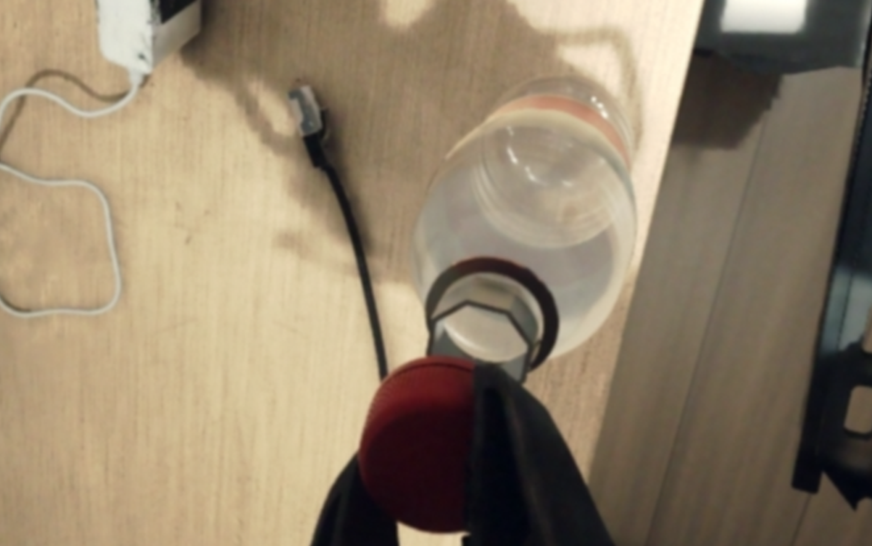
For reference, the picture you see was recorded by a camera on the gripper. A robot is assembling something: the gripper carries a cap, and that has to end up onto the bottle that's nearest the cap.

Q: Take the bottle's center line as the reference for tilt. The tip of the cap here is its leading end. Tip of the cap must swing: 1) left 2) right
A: 2
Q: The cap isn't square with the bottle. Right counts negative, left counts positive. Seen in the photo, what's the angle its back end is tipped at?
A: -6°
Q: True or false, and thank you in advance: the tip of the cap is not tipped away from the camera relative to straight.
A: False
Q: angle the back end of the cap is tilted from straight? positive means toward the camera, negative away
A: +3°
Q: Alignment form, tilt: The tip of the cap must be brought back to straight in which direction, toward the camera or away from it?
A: The tip must be brought back 3° toward the camera.
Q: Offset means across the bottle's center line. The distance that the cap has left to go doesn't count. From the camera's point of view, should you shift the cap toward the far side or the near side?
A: The near side
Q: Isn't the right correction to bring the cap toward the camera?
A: Yes
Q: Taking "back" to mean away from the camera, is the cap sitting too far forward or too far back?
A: too far back
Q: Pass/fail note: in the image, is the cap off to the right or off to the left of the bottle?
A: Off to the left
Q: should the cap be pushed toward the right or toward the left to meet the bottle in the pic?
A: toward the right
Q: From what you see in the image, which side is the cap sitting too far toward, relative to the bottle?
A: The left
